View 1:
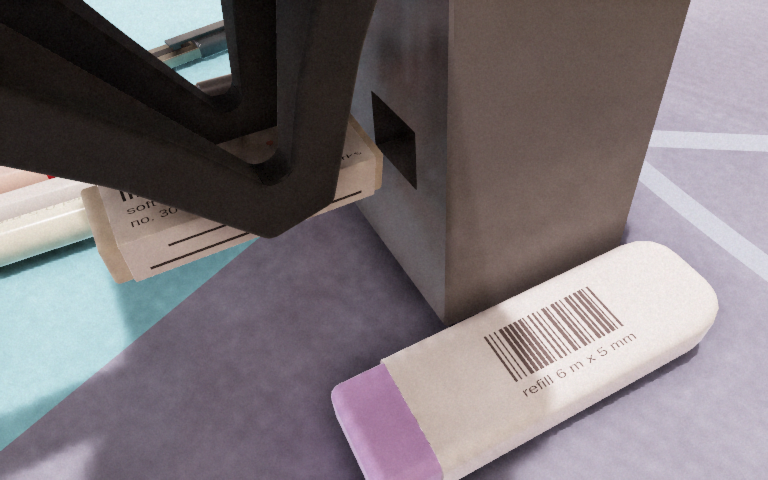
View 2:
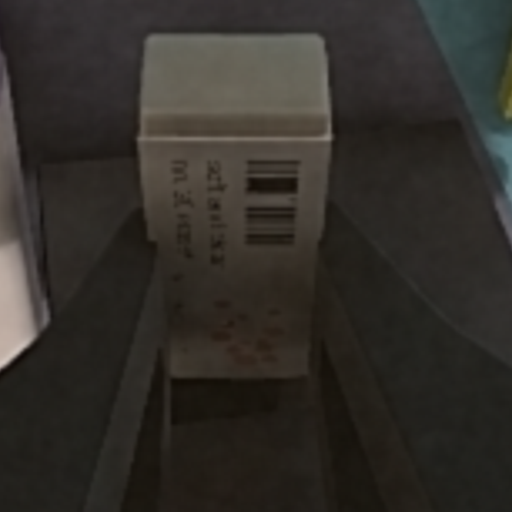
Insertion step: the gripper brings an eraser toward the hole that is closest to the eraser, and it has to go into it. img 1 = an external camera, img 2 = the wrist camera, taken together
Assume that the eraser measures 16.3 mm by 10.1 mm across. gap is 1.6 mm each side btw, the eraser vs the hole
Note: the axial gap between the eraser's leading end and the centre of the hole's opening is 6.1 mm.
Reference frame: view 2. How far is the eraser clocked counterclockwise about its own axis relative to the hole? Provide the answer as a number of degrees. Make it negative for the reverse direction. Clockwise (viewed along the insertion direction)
-10.8

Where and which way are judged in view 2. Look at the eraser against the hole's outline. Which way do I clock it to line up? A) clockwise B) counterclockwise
B

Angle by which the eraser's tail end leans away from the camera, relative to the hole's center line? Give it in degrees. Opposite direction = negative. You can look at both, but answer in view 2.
-1.8

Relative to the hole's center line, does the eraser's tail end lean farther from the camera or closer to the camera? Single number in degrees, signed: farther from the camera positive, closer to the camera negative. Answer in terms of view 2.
-1.8

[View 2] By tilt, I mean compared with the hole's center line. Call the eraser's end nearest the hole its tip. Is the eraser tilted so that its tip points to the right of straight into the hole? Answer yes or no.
yes

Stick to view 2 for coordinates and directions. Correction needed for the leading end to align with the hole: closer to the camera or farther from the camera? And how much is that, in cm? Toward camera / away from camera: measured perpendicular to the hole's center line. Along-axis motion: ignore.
0.02 cm closer

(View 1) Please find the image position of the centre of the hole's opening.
[393, 139]

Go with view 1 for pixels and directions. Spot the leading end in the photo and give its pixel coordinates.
[365, 147]

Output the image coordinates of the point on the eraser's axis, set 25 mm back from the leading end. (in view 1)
[244, 187]

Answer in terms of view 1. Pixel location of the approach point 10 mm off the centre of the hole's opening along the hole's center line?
[347, 153]

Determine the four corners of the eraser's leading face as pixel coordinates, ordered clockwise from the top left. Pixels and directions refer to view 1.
[347, 106], [385, 153], [383, 189], [347, 142]

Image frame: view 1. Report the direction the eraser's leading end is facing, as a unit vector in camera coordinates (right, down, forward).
[0.87, -0.35, 0.34]

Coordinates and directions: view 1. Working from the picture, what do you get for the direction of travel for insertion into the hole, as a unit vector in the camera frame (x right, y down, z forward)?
[0.90, -0.33, 0.28]

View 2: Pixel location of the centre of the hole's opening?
[230, 370]

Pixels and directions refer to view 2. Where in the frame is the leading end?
[236, 346]

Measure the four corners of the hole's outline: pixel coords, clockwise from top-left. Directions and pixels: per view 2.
[144, 333], [296, 314], [319, 404], [159, 427]

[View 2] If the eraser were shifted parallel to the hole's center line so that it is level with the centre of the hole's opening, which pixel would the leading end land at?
[233, 369]

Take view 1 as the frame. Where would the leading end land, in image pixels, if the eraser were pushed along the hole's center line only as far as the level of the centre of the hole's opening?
[392, 138]

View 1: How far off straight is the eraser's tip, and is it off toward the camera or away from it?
3.4°, away from the camera
